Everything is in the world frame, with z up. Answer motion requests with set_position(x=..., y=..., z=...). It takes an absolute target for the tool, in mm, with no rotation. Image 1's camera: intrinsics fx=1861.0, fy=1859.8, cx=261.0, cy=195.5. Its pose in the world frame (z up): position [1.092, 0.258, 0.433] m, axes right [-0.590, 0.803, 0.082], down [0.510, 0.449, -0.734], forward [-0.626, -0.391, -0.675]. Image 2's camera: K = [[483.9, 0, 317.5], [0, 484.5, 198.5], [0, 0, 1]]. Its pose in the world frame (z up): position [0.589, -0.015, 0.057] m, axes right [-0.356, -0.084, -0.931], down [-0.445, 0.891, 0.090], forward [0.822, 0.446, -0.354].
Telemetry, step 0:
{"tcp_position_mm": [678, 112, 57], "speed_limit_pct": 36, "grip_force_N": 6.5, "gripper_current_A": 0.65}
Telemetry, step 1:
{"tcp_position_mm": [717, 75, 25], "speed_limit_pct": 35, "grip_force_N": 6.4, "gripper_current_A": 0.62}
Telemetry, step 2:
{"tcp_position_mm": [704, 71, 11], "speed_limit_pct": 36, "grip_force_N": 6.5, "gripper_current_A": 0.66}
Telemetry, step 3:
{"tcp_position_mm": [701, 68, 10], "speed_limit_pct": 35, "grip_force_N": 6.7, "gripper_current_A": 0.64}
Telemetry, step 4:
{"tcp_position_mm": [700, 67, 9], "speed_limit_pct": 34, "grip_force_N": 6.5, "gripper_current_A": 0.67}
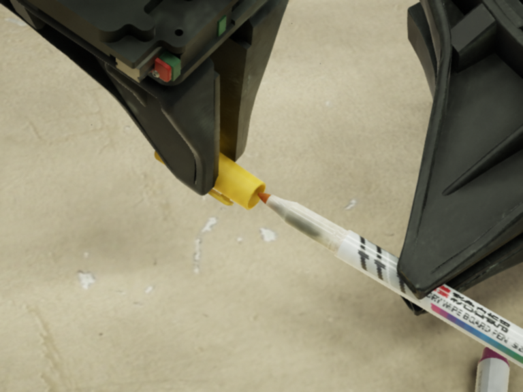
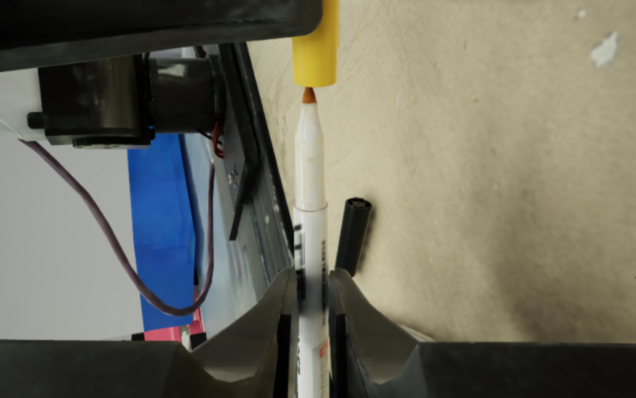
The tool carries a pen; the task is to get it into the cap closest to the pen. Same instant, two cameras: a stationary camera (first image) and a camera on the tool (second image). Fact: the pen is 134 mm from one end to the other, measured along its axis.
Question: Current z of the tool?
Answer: 9 mm
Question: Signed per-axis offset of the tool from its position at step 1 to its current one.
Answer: [-17, -8, -16]
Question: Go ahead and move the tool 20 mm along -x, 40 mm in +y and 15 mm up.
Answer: set_position(x=680, y=107, z=24)
